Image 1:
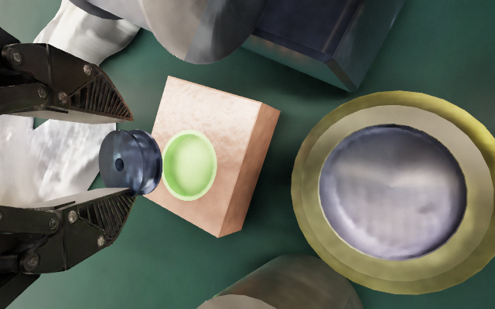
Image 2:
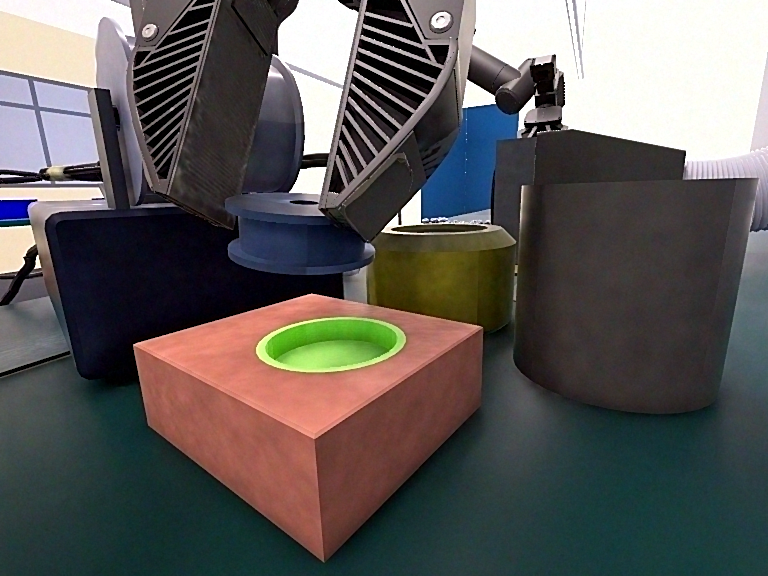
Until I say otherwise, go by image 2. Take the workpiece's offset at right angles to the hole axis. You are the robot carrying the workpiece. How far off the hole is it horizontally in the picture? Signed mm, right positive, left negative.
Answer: -6.8 mm
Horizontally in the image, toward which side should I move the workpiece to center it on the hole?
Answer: The right.
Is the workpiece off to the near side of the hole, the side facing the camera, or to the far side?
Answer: near
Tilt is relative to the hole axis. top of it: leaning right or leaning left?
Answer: right
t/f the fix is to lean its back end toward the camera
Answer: false
